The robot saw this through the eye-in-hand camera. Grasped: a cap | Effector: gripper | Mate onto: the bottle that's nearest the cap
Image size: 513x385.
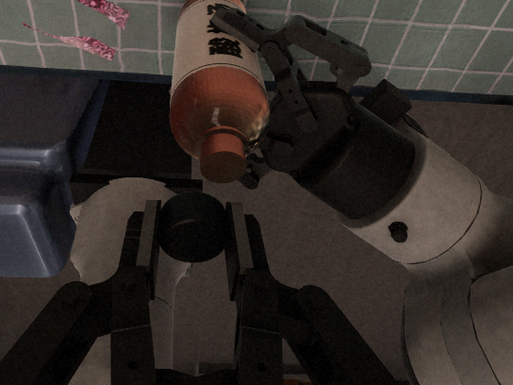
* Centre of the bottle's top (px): [223, 168]
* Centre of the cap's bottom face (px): [193, 215]
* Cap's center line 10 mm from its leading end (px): [193, 231]
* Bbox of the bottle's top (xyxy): [200, 151, 246, 183]
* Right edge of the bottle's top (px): [246, 167]
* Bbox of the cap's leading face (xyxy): [161, 191, 225, 236]
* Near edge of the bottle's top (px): [223, 151]
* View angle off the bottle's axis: 46.7 degrees
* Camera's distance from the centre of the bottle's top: 19.9 cm
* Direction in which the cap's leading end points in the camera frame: [-0.01, -0.58, 0.82]
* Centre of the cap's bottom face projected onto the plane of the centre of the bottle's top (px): [193, 167]
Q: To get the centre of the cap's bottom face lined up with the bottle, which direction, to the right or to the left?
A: Right
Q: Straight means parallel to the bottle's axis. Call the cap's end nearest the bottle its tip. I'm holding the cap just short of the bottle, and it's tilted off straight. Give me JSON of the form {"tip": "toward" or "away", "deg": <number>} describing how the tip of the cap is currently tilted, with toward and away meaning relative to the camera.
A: {"tip": "away", "deg": 6.8}
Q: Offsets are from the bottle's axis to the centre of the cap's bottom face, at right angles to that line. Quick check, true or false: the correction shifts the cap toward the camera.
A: False
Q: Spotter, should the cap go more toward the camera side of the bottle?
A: No
